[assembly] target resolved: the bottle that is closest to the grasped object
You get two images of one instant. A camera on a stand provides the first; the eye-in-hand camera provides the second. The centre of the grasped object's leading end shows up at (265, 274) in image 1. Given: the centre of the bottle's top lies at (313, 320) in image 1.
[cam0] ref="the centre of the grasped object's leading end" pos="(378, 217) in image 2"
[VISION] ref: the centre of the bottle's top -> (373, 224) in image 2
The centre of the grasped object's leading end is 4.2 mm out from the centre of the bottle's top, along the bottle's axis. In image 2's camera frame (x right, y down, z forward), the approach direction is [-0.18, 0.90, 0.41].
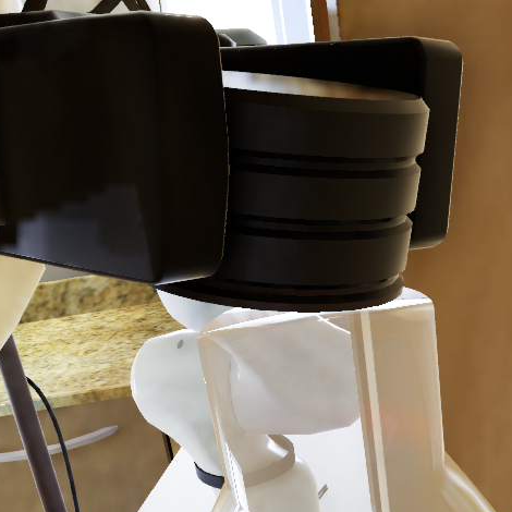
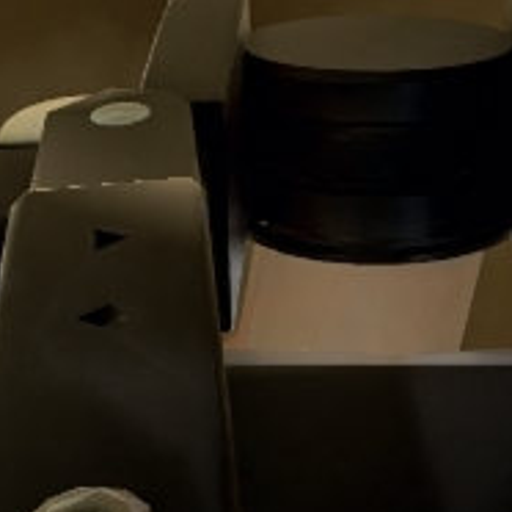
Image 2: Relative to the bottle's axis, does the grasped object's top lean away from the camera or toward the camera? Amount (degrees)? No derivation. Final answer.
Away, 7°
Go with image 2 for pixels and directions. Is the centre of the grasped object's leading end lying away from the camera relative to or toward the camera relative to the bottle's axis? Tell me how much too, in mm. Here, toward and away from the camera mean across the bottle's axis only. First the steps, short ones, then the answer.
Image 2: leading end at (378, 217), bottle at (373, 224)
Image 1: leading end at (265, 274), bottle at (313, 320)
Let g be the gap along the axis, d the offset away from image 2's camera, and s the offset to the right in image 2
s ≈ 0.4 mm
In image 2 it looks 0.8 mm out along the axis: 0.9 g + 0.45 d = 0.8
In image 1 it looks 5.6 mm out along the axis: 0.95 g - 0.24 d - 0.19 s = 5.6
Solving: g = 4.3 mm, d = -6.8 mm
Answer: Toward, 6.8 mm
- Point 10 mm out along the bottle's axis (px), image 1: (300, 224)
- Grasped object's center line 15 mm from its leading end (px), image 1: (277, 125)
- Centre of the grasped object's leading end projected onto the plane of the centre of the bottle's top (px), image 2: (370, 252)
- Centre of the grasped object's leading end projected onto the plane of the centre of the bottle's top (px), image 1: (271, 312)
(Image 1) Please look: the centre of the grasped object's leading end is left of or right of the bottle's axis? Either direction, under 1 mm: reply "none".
Left
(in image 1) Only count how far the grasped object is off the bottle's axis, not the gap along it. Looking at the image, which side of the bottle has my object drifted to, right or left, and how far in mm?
Left, 4.4 mm
